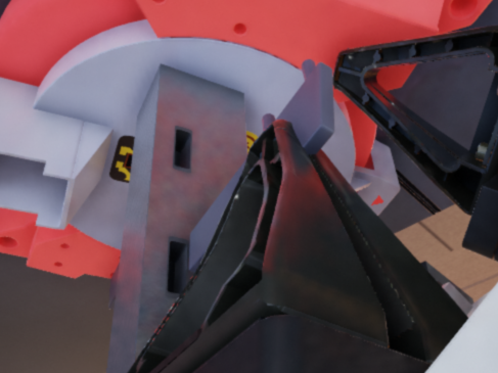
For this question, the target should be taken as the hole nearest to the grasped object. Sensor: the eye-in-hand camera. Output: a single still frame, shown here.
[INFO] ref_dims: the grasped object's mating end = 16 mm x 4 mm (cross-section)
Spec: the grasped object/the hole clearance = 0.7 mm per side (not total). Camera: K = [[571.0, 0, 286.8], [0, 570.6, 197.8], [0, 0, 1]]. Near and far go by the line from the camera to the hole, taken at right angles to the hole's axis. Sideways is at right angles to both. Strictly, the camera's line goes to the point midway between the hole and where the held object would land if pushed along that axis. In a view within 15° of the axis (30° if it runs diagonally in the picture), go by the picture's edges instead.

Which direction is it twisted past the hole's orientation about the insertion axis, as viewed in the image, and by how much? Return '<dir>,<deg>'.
clockwise,4
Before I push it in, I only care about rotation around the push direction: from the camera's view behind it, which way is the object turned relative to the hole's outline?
Clockwise
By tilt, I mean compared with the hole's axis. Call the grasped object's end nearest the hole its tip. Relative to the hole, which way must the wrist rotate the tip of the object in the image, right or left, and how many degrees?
Right, 3 degrees
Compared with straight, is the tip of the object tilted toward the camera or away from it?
The tip is tilted 10° toward the camera.
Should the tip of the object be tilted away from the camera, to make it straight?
Yes
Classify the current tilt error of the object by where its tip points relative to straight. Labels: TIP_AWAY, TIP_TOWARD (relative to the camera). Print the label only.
TIP_TOWARD
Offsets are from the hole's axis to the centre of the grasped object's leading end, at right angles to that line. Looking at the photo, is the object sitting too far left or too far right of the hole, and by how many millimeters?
Too far right, 1.9 mm
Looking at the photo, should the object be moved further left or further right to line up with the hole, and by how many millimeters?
Further left, 1.9 mm
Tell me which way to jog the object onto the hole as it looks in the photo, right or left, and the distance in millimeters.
Left, 1.9 millimeters
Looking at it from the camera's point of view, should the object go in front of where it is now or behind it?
front
